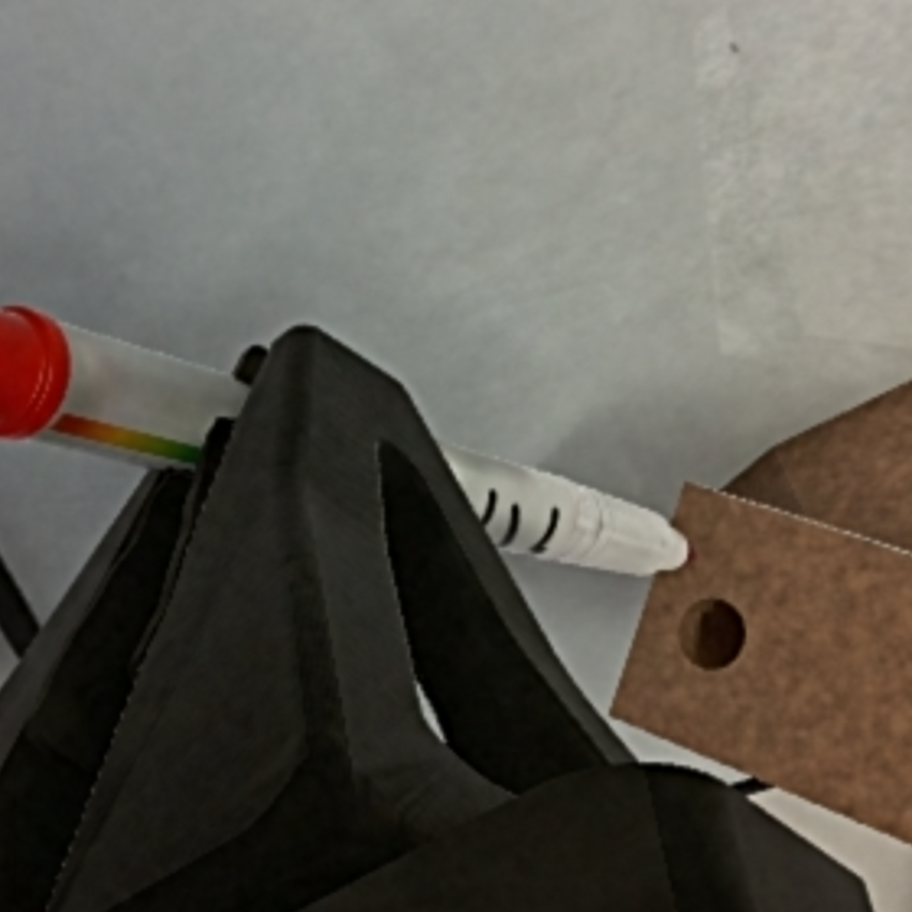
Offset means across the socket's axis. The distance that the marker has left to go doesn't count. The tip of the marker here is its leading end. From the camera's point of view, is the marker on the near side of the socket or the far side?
The near side.

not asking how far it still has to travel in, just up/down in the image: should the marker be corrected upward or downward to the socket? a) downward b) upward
a
